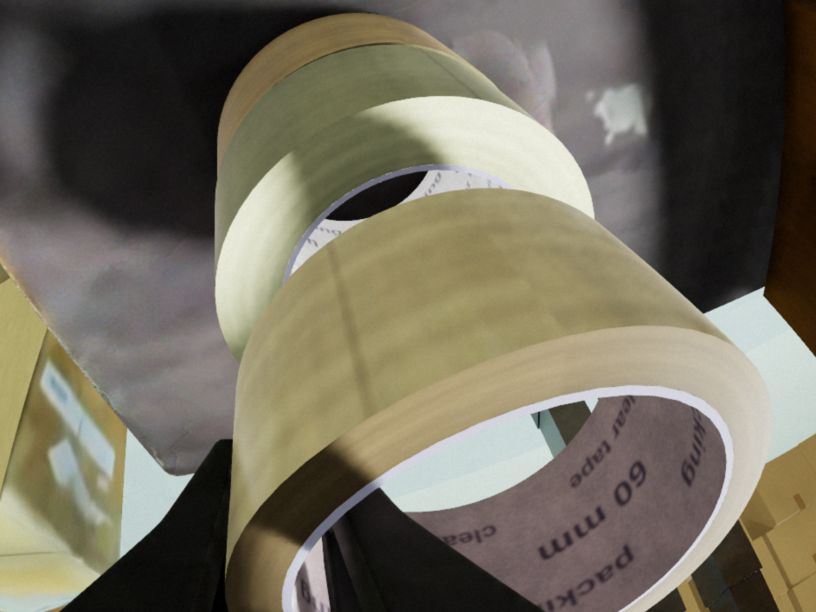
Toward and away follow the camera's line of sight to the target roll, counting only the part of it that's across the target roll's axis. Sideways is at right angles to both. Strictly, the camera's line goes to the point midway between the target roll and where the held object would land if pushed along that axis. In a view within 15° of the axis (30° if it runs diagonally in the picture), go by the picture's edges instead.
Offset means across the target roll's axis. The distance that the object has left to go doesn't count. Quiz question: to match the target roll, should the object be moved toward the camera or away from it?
Away from it
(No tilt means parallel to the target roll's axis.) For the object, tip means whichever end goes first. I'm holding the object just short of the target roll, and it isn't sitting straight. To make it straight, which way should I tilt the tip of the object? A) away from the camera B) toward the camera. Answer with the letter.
B
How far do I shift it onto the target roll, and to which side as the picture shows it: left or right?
1.7 mm to the right
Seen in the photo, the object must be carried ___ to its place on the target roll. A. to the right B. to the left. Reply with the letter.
A
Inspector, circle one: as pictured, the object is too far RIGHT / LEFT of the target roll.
Left
